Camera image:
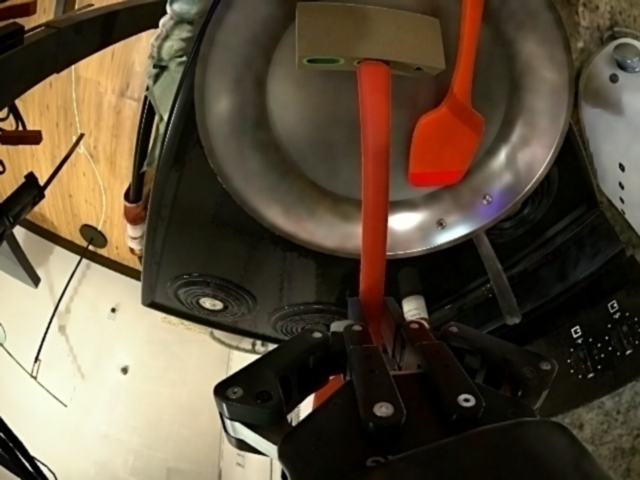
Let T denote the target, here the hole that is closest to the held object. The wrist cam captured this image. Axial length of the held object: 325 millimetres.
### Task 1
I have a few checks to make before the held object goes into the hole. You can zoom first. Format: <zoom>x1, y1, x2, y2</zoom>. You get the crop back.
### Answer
<zoom>290, 10, 450, 170</zoom>
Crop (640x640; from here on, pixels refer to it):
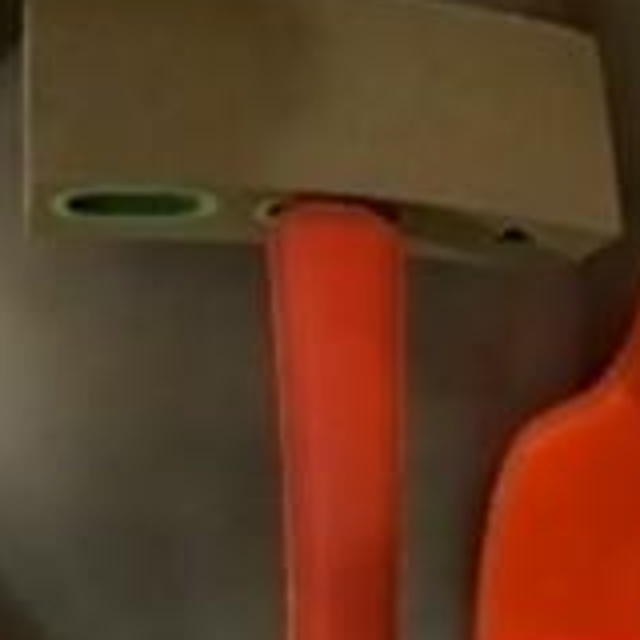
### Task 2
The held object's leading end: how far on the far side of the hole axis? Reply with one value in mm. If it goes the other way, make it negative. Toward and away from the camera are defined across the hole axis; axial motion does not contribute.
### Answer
-7.5
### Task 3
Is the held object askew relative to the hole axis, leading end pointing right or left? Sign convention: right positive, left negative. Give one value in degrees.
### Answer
1
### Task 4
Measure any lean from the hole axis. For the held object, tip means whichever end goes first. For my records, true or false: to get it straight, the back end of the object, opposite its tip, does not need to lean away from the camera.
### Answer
False
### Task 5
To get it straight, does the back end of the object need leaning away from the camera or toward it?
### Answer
Away from the camera
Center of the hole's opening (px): (333, 214)
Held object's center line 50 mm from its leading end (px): (343, 518)
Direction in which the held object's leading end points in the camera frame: [0.01, -0.99, -0.15]
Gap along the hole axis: 2.3 mm
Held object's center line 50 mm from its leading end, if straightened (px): (348, 524)
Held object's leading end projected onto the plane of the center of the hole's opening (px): (333, 197)
